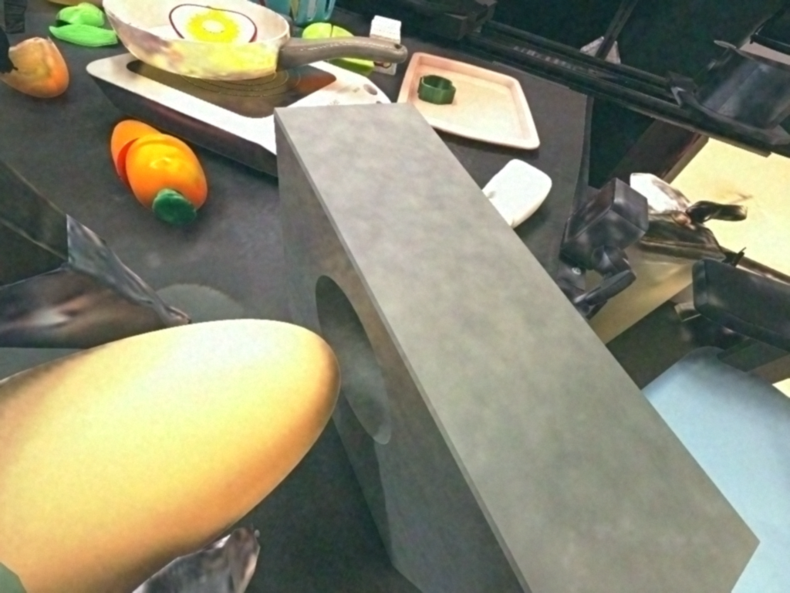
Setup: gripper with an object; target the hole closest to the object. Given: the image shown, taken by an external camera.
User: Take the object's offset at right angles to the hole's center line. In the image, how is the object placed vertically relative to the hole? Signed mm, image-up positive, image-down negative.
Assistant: +1.5 mm
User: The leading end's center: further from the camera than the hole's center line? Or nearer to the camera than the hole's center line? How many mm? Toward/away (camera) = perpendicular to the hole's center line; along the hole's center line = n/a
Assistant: Nearer, 4.8 mm
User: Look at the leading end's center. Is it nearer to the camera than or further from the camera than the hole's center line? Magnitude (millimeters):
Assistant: Nearer, 4.8 mm
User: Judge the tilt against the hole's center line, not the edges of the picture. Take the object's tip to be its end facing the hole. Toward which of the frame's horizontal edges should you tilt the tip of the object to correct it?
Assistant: Toward the bottom edge
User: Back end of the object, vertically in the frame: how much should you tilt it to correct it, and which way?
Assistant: 4°, up
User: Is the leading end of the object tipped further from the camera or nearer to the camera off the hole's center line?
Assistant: Nearer
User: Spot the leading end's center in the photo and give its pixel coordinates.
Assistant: [335, 356]
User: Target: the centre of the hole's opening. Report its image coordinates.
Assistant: [347, 358]
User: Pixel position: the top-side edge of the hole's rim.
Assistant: [317, 279]
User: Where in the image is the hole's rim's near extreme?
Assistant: [373, 349]
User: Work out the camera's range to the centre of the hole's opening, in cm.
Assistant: 8.0 cm
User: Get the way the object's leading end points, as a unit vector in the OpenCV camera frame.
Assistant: [0.87, -0.39, 0.29]
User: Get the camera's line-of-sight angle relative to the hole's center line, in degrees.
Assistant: 76°
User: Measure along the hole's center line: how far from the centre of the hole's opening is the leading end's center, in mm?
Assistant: 3.5 mm
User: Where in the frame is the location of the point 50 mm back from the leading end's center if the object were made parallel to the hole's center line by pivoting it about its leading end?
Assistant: [41, 474]
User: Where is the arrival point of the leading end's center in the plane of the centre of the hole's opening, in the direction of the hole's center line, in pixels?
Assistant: [349, 351]
